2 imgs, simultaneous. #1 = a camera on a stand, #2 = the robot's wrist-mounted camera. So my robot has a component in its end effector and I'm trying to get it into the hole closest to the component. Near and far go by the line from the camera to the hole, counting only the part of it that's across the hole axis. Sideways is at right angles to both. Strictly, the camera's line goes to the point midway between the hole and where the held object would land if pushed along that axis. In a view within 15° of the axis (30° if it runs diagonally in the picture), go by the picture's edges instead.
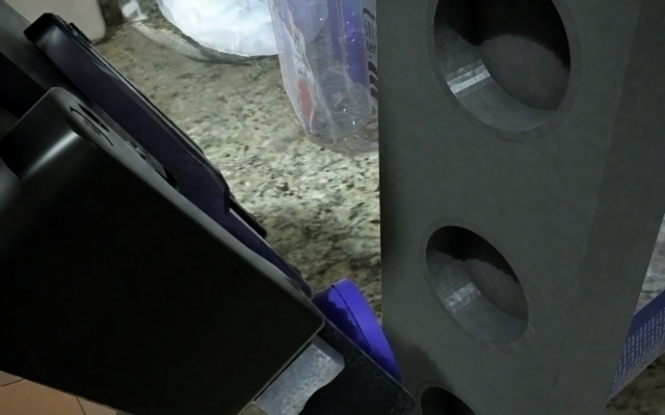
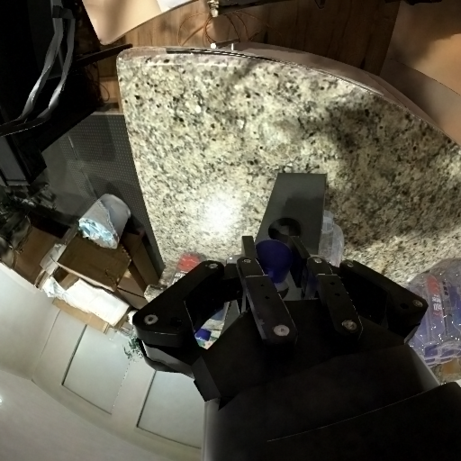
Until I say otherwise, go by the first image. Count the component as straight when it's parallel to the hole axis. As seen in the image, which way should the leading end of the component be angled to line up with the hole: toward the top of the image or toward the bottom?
top
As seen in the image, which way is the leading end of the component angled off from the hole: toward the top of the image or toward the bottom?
bottom
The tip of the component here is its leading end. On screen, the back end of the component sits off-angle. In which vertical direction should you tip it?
Down
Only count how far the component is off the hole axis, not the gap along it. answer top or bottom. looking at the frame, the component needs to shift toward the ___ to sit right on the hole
bottom
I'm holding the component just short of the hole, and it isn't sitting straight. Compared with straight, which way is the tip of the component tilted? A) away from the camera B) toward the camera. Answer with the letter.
B
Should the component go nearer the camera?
Yes
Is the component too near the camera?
No
